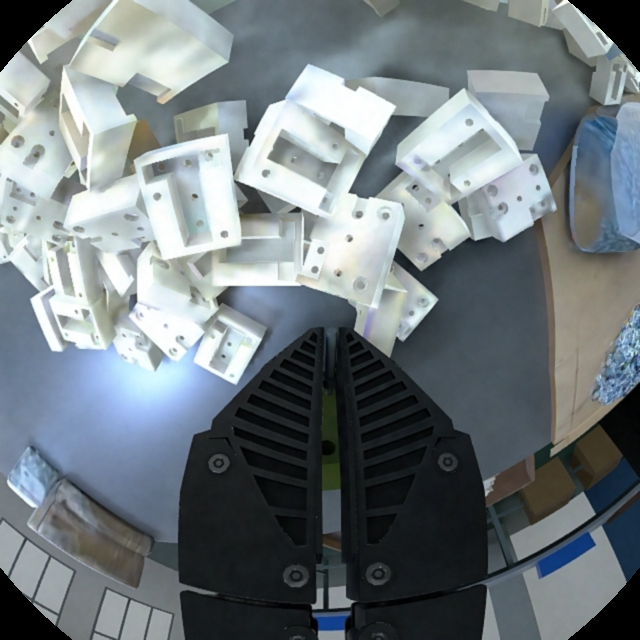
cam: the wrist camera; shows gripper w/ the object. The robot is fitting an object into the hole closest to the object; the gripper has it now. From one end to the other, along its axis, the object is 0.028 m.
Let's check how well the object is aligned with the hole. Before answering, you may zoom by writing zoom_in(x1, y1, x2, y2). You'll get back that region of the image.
zoom_in(260, 320, 430, 490)
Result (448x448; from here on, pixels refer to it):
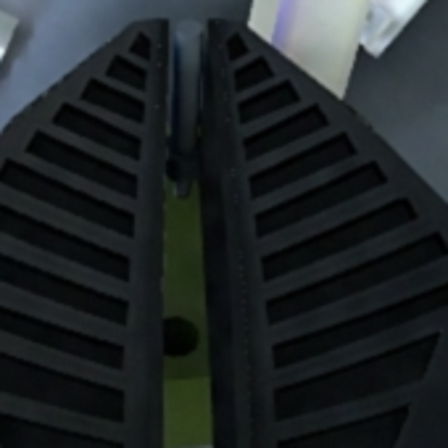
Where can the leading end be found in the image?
[181, 191]
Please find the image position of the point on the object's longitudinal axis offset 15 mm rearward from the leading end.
[186, 112]
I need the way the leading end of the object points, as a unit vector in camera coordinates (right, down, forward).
[-0.02, 0.84, 0.54]
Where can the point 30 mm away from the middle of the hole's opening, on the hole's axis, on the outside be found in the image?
[183, 195]
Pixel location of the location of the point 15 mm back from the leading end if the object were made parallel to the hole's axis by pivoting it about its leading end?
[185, 104]
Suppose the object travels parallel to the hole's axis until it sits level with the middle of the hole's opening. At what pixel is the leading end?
[176, 303]
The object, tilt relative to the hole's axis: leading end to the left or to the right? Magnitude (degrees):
0.4 degrees left
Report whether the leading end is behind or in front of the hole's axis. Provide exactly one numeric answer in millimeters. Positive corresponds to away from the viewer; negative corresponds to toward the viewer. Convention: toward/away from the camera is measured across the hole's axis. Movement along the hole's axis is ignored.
7
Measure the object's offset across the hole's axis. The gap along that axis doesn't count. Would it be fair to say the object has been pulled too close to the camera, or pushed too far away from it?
pushed
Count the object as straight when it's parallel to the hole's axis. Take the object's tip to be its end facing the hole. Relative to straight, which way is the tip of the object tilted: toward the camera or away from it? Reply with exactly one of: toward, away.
away
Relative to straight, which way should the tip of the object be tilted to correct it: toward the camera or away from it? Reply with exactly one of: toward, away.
toward
